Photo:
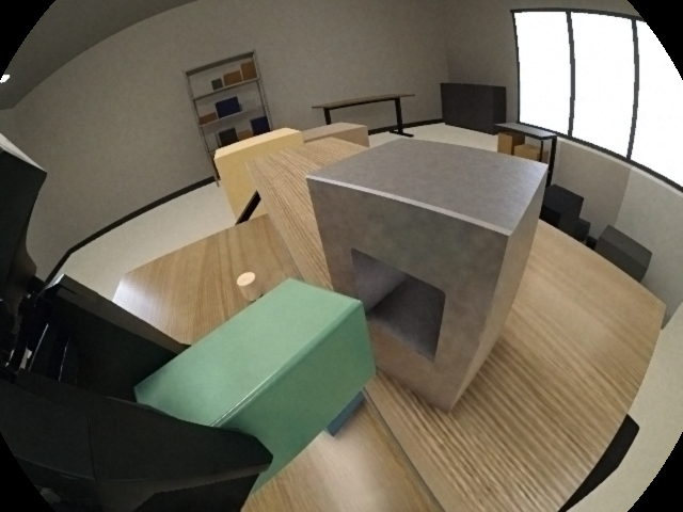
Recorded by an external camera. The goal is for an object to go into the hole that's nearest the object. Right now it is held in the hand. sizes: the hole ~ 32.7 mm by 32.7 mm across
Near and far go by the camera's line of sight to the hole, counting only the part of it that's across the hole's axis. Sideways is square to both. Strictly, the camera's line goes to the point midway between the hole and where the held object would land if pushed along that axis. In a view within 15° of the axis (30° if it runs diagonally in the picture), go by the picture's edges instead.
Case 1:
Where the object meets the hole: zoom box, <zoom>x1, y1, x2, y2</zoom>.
<zoom>170, 122, 560, 512</zoom>
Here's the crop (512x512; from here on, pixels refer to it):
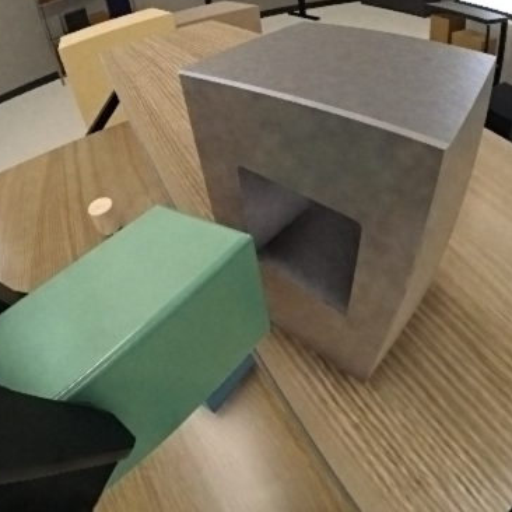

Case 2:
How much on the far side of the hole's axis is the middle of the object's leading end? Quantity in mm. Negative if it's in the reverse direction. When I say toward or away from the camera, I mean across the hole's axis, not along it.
10.6

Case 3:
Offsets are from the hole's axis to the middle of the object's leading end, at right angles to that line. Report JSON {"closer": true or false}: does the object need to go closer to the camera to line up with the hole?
{"closer": true}

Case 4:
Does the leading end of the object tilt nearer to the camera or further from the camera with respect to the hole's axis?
Further

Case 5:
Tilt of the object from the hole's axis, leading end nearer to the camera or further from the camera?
Further

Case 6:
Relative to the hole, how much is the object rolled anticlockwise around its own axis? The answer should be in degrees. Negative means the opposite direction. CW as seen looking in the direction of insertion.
8

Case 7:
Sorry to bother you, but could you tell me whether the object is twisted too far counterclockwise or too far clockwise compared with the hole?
Counterclockwise
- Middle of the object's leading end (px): x=215, y=265
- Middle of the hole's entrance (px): x=294, y=244
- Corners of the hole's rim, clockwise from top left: x=236, y=163, x=362, y=223, x=346, y=316, x=252, y=256
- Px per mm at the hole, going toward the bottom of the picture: 4.3
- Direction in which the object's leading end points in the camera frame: [0.64, -0.46, 0.61]
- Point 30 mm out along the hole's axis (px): x=196, y=331

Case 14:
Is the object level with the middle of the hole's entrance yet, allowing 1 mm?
No
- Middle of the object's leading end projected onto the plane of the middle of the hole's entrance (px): x=255, y=231
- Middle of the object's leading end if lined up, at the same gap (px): x=251, y=283
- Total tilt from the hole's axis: 10°
